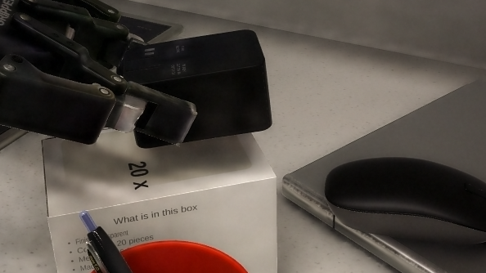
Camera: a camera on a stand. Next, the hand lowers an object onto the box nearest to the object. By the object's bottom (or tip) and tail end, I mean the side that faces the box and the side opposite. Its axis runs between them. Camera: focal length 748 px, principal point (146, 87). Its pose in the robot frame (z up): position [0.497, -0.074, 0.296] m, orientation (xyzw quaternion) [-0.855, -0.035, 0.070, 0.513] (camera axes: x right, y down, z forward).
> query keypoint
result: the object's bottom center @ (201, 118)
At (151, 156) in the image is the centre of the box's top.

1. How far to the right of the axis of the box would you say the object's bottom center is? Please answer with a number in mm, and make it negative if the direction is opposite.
31.1

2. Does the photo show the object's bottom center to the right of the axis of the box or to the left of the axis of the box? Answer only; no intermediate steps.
right

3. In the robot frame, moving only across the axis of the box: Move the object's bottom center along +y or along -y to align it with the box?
+y

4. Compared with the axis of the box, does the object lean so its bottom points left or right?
right

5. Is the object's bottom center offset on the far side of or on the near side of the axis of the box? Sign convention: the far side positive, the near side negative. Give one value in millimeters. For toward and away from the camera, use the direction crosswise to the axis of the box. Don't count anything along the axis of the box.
-14.1

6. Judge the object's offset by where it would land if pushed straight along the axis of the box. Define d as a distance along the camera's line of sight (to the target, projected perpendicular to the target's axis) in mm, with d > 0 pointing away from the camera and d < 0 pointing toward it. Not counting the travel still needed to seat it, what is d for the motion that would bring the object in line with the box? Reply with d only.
14.1

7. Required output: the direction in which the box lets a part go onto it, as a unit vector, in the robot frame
[0.00, 0.00, -1.00]

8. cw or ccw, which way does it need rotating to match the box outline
ccw

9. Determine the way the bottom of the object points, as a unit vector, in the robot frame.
[0.09, 0.01, -1.00]

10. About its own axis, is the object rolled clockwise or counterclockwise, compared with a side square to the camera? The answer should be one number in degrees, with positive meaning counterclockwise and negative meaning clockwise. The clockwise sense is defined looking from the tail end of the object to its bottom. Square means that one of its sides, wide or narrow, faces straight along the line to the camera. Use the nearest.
-1
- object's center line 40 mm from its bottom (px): (191, 55)
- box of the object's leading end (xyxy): [135, 88, 274, 151]
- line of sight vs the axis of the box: 57 degrees
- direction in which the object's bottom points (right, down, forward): [0.18, 0.87, 0.46]
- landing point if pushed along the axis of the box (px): (204, 165)
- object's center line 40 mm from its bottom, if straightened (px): (197, 54)
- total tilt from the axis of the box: 5 degrees
